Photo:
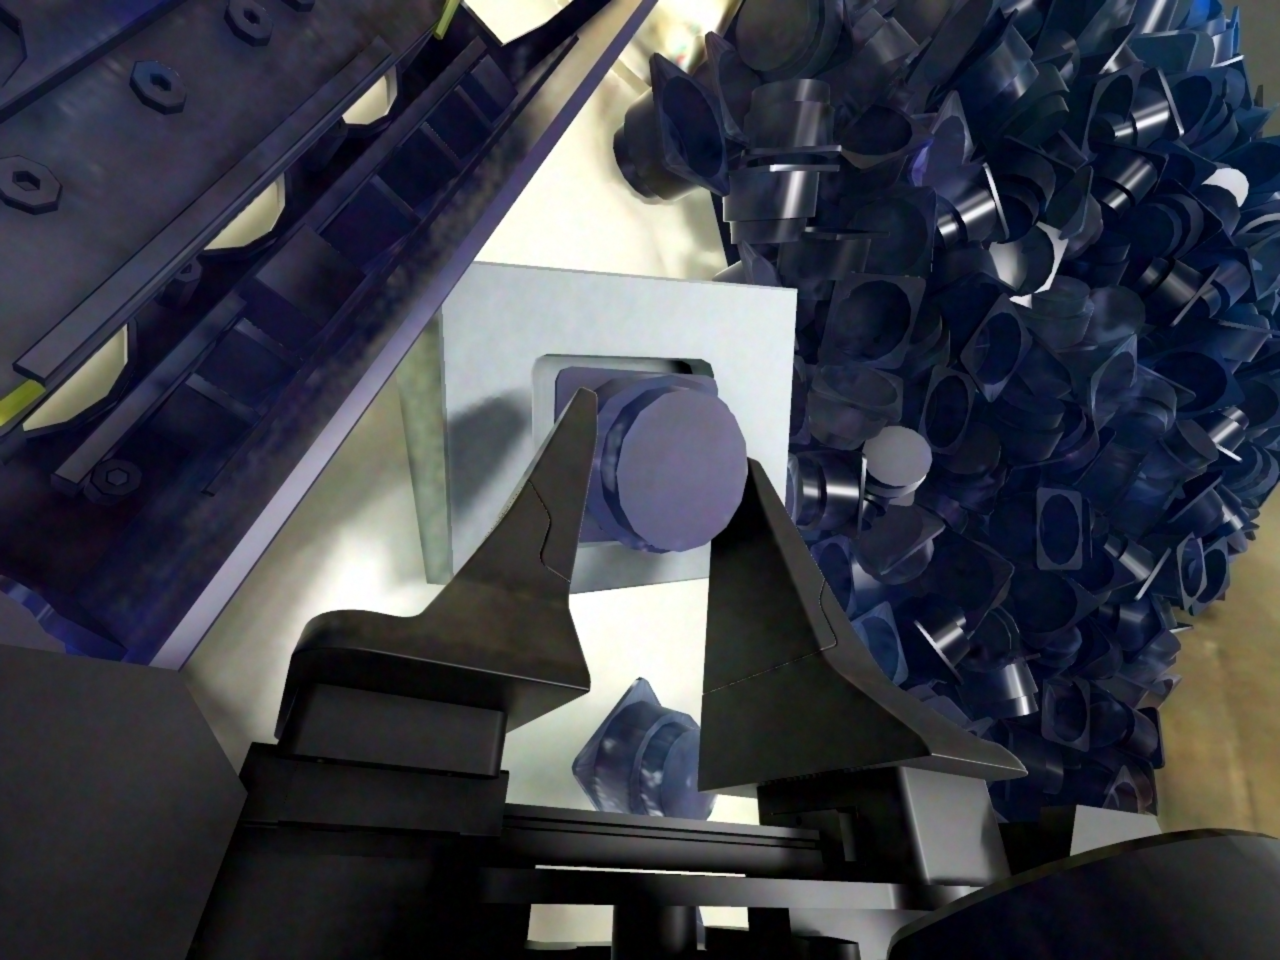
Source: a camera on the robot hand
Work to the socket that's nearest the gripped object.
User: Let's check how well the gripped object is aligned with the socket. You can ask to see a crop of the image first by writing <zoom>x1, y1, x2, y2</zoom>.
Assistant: <zoom>450, 310, 790, 650</zoom>
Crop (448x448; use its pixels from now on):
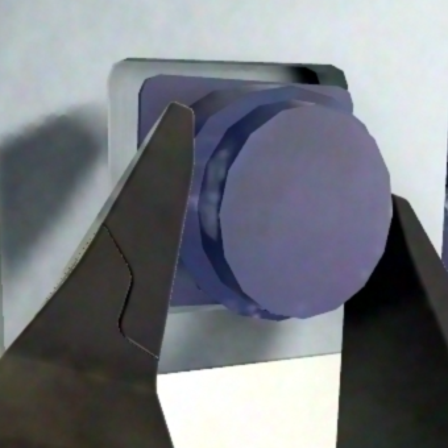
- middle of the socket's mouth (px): [233, 188]
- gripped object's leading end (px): [244, 192]
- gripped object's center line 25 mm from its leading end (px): [299, 210]
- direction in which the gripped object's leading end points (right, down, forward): [-0.37, -0.15, 0.92]
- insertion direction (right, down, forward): [-0.35, -0.16, 0.92]

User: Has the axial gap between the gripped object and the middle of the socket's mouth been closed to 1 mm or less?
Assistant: yes
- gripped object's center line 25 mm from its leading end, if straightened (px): [297, 211]
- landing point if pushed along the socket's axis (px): [243, 192]

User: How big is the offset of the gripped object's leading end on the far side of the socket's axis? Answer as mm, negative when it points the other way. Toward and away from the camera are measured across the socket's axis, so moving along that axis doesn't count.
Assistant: 2

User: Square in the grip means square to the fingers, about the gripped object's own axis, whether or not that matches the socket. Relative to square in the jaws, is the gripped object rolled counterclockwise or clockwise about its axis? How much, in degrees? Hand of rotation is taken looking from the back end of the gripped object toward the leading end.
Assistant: counterclockwise, 19 deg

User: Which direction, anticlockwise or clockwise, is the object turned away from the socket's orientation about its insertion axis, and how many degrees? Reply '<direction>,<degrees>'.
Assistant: clockwise,2

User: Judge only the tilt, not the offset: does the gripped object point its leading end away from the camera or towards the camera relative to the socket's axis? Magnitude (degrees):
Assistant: towards, 1 deg

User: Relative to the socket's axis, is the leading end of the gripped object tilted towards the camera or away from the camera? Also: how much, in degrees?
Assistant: towards, 1 deg
